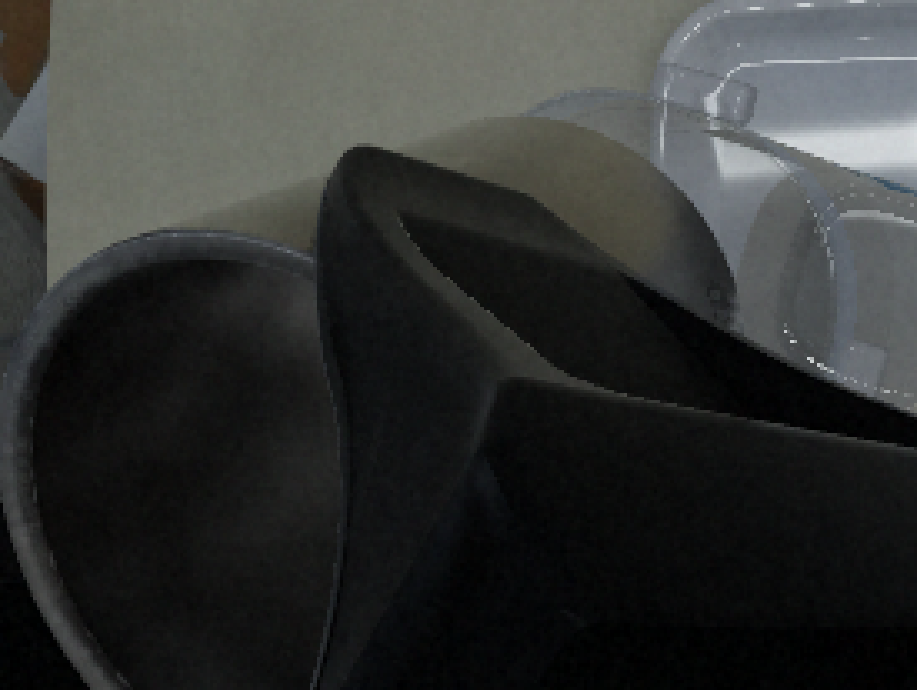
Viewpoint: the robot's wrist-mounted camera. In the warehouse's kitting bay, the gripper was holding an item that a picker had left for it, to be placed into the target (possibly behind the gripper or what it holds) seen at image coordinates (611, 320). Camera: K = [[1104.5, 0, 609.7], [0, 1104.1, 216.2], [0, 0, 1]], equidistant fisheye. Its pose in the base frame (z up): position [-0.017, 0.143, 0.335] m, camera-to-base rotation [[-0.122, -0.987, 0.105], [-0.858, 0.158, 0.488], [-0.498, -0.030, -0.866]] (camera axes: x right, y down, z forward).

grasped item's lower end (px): (526, 334)
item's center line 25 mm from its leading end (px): (465, 389)
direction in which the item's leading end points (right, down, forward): [0.27, -0.21, 0.94]
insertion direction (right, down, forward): [0.50, 0.03, 0.87]
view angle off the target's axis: 30°
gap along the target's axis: 18.6 mm
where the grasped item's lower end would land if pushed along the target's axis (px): (586, 327)
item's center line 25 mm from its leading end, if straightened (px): (425, 344)
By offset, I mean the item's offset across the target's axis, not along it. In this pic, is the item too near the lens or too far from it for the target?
Too far
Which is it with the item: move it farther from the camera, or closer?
Move it closer to the camera, 4.9 mm.
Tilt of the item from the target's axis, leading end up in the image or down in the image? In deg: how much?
16° up
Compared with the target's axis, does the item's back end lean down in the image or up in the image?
down
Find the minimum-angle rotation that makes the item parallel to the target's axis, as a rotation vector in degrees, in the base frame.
[-12, 16, 0]
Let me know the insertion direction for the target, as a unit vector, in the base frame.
[0.00, 0.00, -1.00]
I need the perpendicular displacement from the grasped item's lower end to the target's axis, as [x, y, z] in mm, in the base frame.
[0.7, -5.0, 0.0]
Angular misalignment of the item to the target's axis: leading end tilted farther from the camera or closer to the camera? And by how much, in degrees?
12° farther
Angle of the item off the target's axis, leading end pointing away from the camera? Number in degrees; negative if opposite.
12
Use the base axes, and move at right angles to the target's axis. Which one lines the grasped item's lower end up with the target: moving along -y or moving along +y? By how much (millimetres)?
5.0 mm -y
